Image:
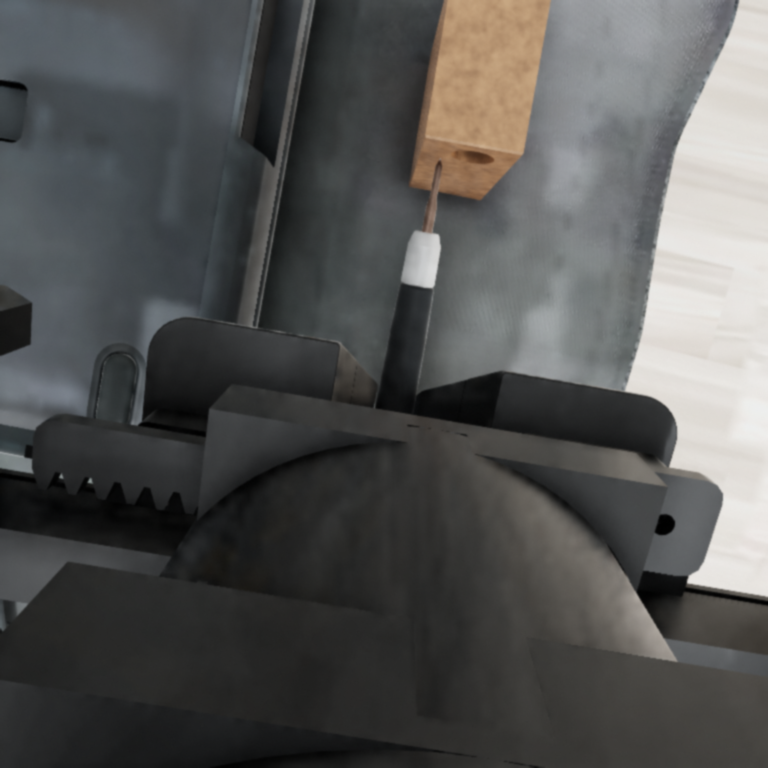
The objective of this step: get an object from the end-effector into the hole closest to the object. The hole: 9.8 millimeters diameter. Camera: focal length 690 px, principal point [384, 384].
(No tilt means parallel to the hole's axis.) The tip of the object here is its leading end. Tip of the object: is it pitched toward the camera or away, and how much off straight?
Toward, 10°
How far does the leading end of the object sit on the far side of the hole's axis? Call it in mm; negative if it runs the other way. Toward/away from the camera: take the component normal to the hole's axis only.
+4
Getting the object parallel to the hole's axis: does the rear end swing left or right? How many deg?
Right, 1°
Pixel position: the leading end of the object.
[440, 157]
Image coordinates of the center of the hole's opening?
[472, 157]
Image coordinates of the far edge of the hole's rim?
[471, 162]
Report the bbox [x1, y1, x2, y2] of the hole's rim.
[450, 150, 494, 163]
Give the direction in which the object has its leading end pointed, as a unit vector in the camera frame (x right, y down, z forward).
[0.17, -0.95, -0.25]
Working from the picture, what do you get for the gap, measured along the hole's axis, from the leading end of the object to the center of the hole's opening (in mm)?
0 mm
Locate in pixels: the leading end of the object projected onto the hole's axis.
[472, 157]
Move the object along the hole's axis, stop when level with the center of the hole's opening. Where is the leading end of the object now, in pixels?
[440, 156]
